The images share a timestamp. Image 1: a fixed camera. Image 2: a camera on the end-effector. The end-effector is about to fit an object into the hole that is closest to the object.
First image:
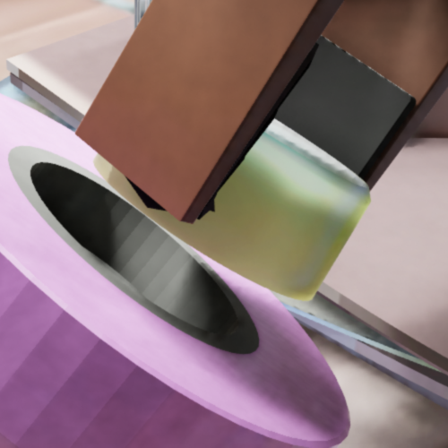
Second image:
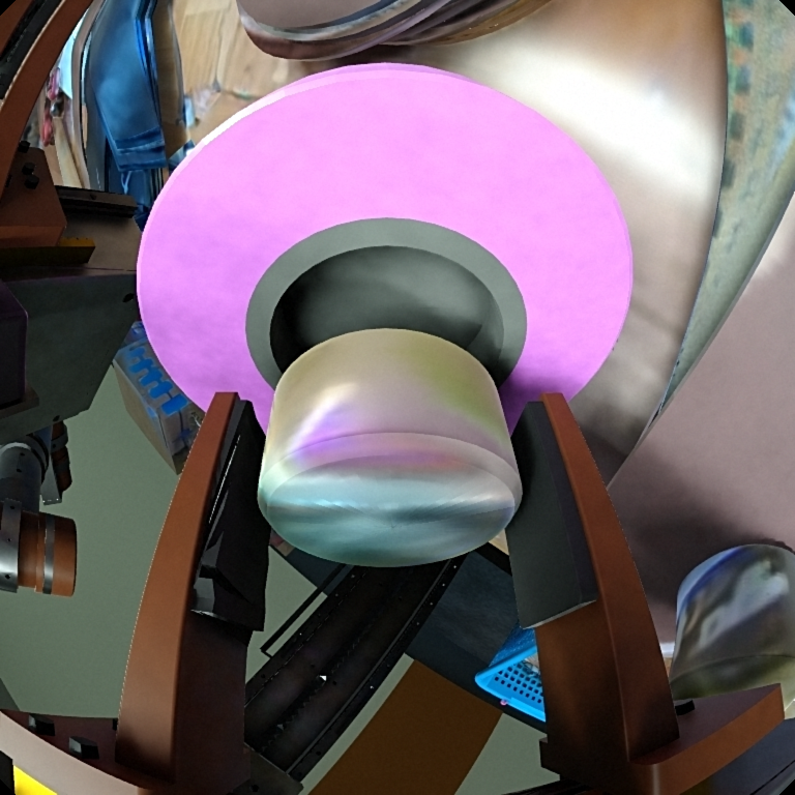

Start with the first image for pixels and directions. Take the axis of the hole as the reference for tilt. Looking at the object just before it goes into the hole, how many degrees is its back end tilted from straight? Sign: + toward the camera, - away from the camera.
-2°
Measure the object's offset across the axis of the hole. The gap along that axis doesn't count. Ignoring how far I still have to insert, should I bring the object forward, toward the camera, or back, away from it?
I should bring it back.
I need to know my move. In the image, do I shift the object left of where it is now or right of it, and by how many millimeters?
Left of it, 7.8 mm
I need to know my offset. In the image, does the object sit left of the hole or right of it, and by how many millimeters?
Right of it, 7.8 mm
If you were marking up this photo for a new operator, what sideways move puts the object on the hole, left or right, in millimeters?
Left, 7.8 mm
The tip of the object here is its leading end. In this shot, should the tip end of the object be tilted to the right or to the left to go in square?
It should be tilted to the left.
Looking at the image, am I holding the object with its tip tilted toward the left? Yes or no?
No
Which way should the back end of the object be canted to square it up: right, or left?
It should be canted right.
